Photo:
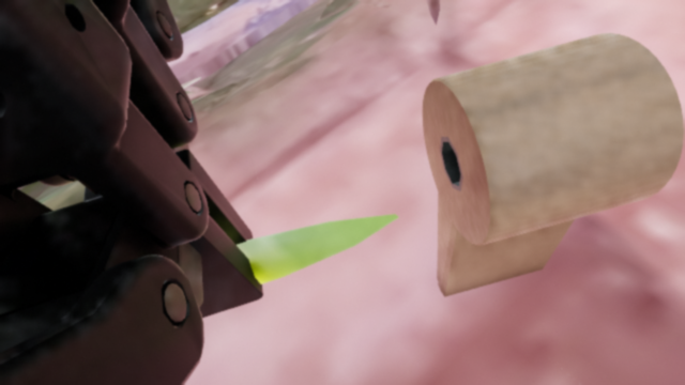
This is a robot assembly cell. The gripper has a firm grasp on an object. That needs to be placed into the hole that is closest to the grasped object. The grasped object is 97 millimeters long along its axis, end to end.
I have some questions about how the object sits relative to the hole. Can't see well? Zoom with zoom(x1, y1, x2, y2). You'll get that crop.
zoom(190, 40, 520, 370)
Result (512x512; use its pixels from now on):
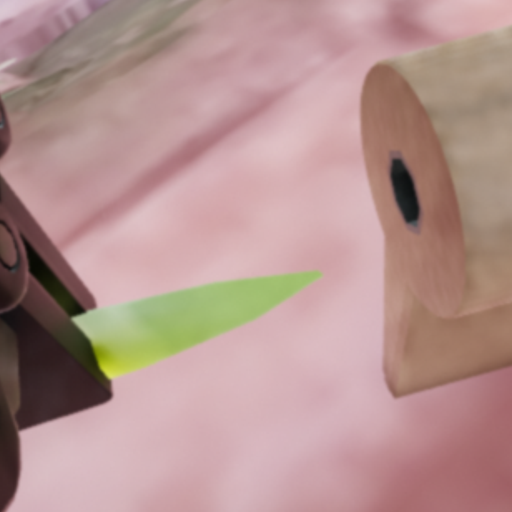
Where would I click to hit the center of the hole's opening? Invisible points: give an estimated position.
(404,192)
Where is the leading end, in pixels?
(322,273)
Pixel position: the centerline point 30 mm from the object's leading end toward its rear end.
(144,329)
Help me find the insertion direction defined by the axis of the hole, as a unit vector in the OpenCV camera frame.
[0.96, -0.27, 0.02]
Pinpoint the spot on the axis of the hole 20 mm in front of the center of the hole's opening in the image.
(287,224)
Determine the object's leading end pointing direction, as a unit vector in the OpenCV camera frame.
[0.95, -0.30, 0.01]
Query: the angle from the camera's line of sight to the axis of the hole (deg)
73°
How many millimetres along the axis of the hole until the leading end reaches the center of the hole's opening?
16.9 mm
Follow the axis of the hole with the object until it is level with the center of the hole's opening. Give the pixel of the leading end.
(423,245)
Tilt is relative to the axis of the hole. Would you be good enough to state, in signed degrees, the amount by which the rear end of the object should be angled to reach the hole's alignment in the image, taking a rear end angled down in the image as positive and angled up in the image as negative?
-2°
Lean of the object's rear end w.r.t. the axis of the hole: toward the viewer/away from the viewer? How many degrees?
Away, 1°
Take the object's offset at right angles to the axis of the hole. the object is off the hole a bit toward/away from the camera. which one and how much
toward, 1.9 mm
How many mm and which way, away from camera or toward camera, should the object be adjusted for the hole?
1.9 mm away from the camera.
